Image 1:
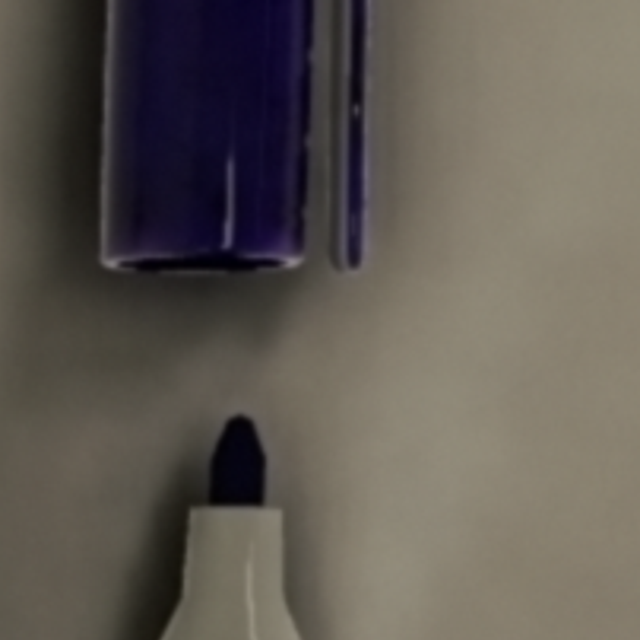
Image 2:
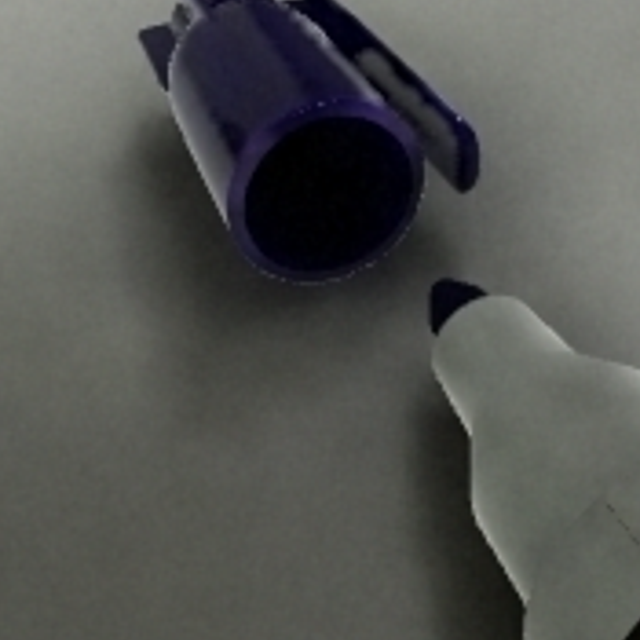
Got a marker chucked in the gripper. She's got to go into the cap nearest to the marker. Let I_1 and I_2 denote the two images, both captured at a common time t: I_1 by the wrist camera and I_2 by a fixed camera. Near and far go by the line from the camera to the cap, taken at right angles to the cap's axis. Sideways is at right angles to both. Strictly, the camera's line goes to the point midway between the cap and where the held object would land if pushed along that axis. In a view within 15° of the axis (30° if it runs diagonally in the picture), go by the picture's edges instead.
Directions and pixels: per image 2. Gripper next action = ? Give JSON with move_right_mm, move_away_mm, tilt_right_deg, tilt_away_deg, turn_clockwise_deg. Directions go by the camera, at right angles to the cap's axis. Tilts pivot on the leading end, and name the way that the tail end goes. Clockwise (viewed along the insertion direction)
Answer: {"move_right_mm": -2.6, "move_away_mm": -3.8, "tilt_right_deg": -1, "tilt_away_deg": 4, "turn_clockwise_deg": 0}
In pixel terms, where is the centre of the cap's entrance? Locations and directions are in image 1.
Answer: [201, 263]
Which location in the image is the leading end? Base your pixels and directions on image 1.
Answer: [240, 413]
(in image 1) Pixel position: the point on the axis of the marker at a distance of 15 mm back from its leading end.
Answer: [232, 604]
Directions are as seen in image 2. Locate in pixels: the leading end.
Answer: [440, 287]
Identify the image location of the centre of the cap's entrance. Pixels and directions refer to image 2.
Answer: [330, 196]
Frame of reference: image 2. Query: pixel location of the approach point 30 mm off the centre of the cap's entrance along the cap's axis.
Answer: [508, 460]
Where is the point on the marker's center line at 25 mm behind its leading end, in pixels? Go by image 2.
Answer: [628, 529]
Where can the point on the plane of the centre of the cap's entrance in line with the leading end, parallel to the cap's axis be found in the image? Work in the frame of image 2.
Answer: [382, 209]
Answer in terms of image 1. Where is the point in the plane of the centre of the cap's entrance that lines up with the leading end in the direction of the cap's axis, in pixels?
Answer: [245, 266]
